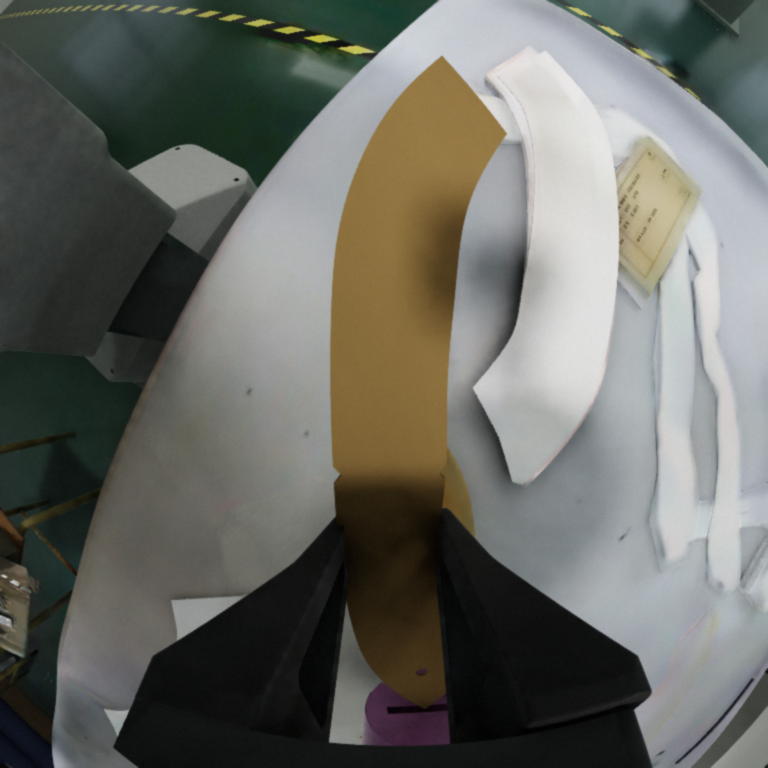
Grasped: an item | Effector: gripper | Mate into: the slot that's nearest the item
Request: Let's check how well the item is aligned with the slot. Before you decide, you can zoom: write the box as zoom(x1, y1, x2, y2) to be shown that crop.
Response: zoom(320, 558, 530, 768)
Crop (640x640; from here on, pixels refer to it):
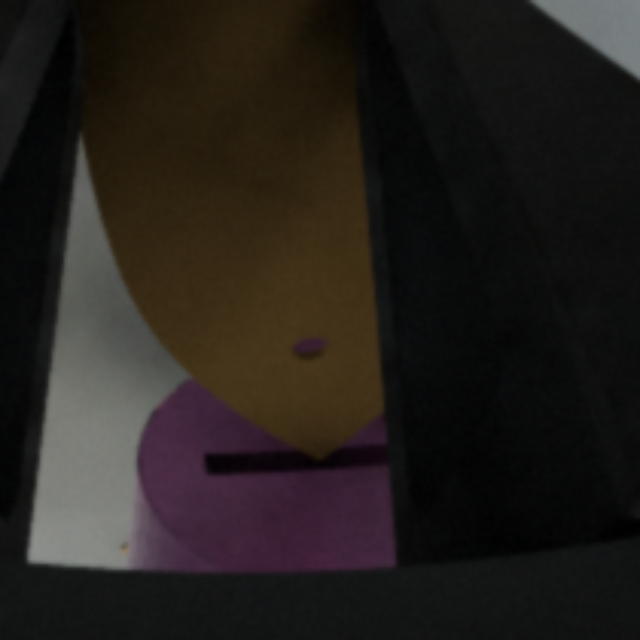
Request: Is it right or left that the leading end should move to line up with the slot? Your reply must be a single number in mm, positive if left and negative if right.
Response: 0
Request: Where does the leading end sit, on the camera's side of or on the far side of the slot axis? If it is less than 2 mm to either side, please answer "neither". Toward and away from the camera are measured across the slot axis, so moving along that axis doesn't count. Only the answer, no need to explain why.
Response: Camera's side
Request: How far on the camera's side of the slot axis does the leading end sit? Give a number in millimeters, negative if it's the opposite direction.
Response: +3
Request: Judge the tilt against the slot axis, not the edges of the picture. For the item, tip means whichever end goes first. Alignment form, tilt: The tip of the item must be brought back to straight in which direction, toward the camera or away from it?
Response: The tip must be brought back 11° toward the camera.
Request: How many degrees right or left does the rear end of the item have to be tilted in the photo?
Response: 2° right.
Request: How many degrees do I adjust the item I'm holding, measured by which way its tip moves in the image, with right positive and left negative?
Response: -2°
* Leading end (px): (318, 458)
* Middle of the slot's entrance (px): (319, 459)
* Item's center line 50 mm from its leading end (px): (345, 246)
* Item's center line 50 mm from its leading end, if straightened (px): (372, 198)
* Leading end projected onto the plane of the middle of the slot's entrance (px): (315, 472)
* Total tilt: 11 deg
